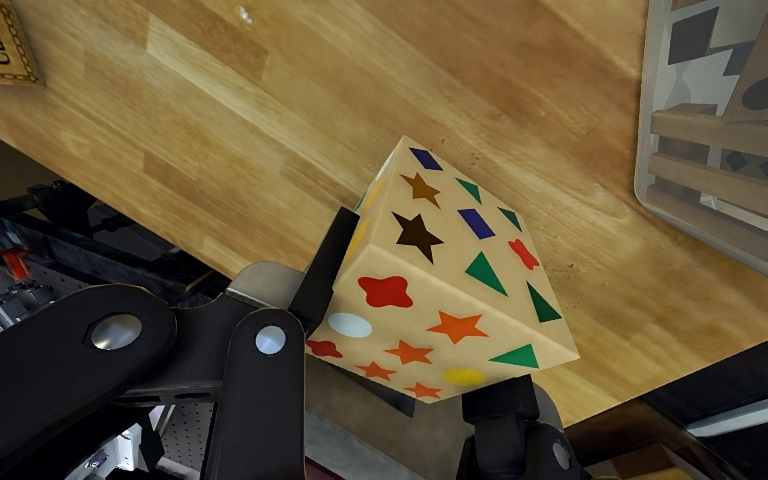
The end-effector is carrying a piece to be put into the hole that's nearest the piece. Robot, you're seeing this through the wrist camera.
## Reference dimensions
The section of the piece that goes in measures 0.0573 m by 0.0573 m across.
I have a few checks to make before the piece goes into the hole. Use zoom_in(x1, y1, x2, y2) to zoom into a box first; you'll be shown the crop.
zoom_in(70, 40, 510, 480)
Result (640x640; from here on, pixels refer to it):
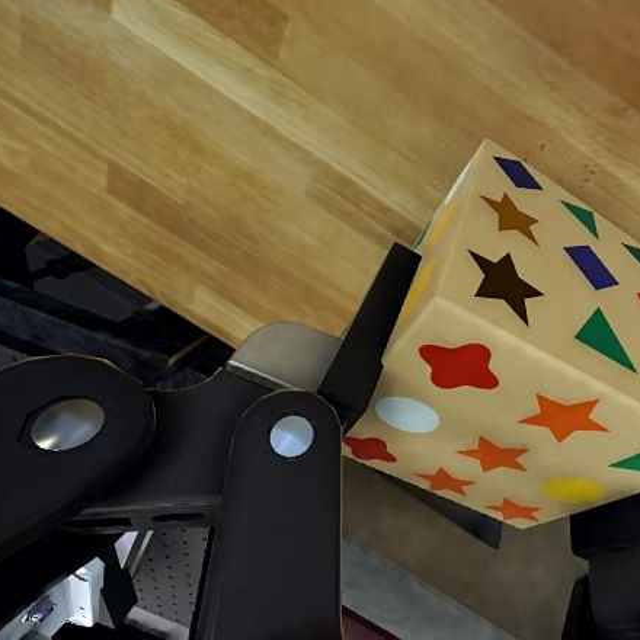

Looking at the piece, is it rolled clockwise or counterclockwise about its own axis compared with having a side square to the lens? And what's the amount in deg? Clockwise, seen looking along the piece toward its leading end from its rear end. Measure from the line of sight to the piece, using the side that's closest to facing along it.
31° counterclockwise

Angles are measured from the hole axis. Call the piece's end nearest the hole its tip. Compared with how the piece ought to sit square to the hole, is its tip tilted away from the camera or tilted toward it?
Away from the camera

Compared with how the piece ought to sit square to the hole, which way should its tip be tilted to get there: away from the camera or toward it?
Toward it

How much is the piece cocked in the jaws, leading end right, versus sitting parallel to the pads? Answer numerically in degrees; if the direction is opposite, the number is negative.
0

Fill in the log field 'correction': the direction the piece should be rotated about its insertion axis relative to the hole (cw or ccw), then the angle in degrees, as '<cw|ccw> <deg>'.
cw 9

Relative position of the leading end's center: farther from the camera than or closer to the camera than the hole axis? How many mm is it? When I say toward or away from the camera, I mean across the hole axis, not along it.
11.6 mm closer

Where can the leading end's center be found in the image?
(447, 390)

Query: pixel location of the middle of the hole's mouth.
(437, 412)

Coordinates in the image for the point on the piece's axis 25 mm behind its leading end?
(495, 348)

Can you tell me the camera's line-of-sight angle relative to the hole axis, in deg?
48

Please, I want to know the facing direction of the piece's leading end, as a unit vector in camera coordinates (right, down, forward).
[-0.50, 0.59, 0.63]

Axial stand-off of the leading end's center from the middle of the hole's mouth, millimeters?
19.0 mm

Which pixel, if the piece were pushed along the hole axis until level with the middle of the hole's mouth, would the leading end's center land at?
(413, 423)
